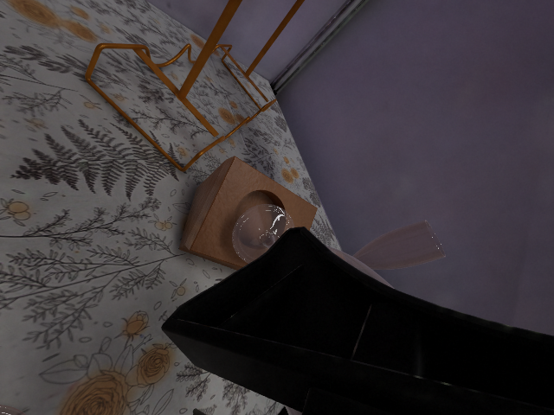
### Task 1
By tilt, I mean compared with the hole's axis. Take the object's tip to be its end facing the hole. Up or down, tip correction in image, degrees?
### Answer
Down 14°
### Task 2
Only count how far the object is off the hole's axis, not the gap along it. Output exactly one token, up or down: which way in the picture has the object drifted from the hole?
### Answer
down
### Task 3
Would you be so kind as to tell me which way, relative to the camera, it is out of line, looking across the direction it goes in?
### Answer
Toward the camera
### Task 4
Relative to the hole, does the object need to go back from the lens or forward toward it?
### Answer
Back from the lens, 7 mm.
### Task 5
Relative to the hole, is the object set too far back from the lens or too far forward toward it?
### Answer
Too far forward toward the lens, 7 mm.
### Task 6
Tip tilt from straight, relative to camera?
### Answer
12° away from the camera.
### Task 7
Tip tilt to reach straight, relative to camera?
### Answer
12° toward the camera.
